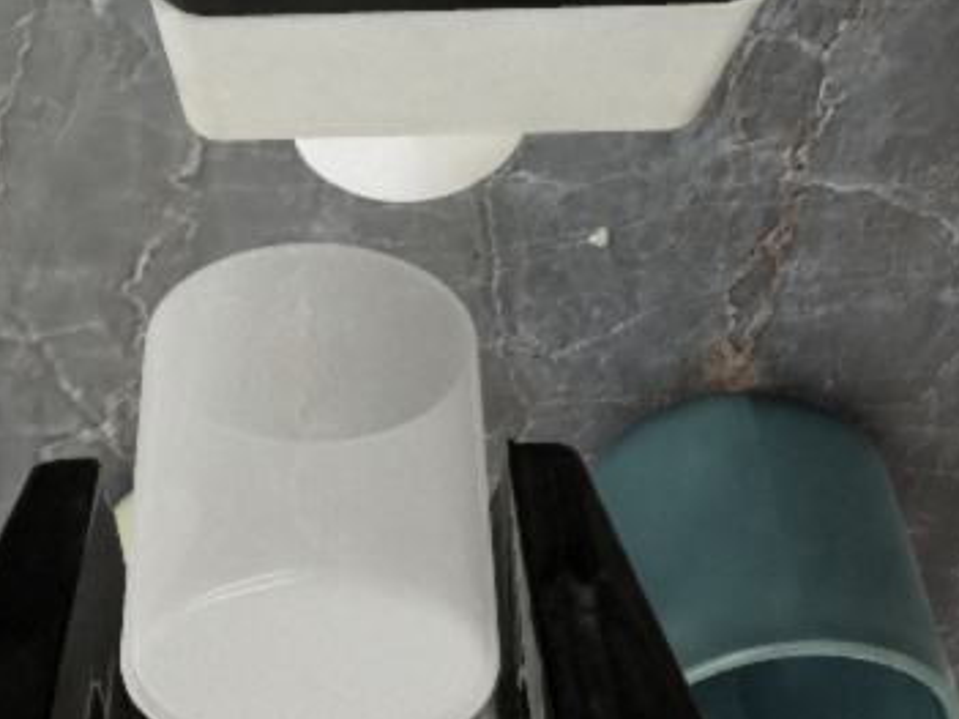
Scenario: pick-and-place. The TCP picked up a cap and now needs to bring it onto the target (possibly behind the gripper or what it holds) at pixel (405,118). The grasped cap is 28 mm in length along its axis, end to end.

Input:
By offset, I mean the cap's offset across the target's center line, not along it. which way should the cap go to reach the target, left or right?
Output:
right
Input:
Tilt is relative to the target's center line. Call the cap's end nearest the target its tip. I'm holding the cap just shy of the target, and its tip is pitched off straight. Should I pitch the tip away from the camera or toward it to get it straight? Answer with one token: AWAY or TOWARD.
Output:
AWAY
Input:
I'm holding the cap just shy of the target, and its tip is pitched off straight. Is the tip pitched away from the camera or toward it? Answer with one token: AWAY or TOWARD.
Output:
TOWARD
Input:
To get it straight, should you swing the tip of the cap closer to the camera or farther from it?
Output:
farther
